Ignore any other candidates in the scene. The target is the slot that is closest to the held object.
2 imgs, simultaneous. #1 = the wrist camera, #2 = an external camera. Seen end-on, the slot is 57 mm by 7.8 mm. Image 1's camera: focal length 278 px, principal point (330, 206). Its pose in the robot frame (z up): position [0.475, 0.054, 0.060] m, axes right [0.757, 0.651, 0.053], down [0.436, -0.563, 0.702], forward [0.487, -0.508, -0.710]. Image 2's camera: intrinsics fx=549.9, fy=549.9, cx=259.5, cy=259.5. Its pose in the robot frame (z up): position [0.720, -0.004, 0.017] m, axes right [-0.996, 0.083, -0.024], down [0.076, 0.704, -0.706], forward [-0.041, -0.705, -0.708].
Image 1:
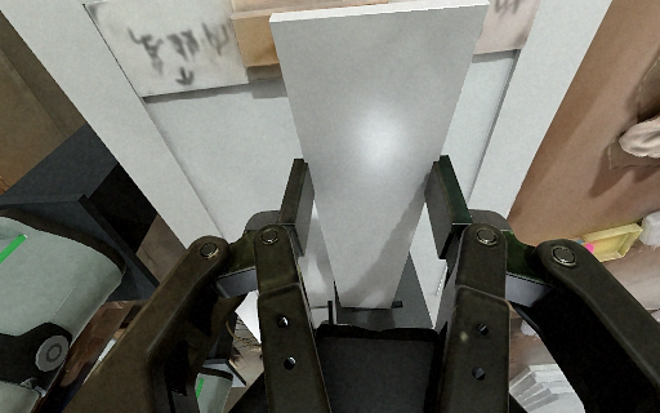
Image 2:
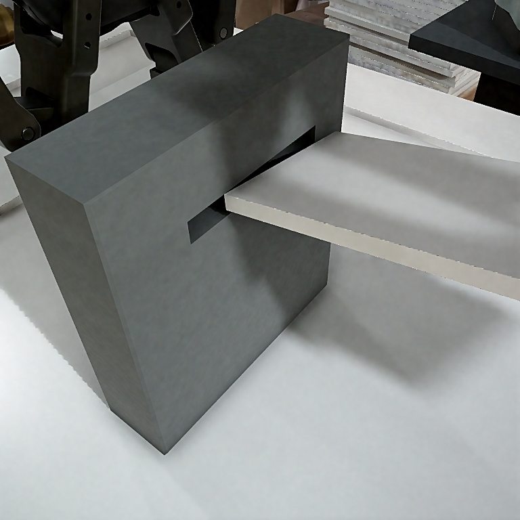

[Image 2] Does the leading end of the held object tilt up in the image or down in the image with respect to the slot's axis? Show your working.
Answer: Leading end at (286, 166)
50 mm back along its center line: (447, 203)
If it were straight, that would be at (441, 235)
The difference has a component of 29.7 px up in the image
At about 4.05 px/mm, that's 29.7 / 4.05 = 7.3 mm
Its back end leans asin(7.3 / 50) = 8° that way, so its leading end points down in the image
Answer: Down
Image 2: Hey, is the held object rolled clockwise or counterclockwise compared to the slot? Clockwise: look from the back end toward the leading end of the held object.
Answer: Clockwise
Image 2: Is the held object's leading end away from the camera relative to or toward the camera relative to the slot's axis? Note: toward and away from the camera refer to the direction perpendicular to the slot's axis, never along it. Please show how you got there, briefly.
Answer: Image 2: leading end at (286, 166), slot at (258, 179)
Image 1: leading end at (365, 305), slot at (376, 306)
Let g be the gap along the axis, d the offset away from image 2's camera, and s the offset downward in image 2
s ≈ -6.7 mm
In image 2 it looks 6.0 mm out along the axis: 0.86 g + 0.51 d + 0.01 s = 6.0
In image 1 it looks -12.1 mm across the axis (right is positive): -0.85 d + 0.52 s = -12.1
Solving: g = 1.0 mm, d = 10.1 mm
Answer: Away
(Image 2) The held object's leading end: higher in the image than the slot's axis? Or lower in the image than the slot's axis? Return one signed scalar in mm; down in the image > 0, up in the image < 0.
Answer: -6.7
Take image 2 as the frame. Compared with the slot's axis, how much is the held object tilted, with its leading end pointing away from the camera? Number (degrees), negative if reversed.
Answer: 7
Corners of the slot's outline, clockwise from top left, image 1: (350, 305), (401, 300), (403, 307), (351, 312)
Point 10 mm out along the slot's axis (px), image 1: (376, 302)
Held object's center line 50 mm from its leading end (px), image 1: (366, 292)
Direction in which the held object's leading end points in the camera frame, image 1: [0.10, 0.55, 0.83]
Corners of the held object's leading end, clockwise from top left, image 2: (223, 194), (335, 131), (335, 145), (226, 210)
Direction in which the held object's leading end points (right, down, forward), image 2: [-0.77, -0.28, 0.58]
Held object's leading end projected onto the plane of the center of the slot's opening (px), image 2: (283, 165)
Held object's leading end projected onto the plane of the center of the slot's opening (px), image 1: (365, 305)
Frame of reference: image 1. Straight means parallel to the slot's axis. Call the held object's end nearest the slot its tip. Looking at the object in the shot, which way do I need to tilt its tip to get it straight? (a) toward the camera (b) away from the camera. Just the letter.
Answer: a
